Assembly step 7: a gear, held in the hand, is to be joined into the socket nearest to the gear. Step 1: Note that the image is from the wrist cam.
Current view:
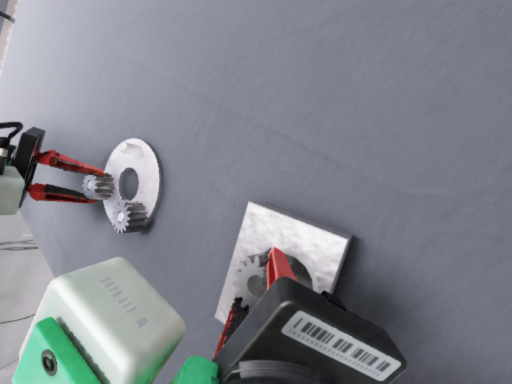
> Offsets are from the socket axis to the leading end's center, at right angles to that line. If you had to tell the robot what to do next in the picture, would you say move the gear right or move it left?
I'd say move it right.

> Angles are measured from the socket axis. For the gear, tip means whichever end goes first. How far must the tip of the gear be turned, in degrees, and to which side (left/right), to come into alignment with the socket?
5 degrees, left

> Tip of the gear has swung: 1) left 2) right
2

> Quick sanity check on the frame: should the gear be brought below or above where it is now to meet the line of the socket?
Below

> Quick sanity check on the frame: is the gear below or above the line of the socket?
Above

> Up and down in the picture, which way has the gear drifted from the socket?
Up
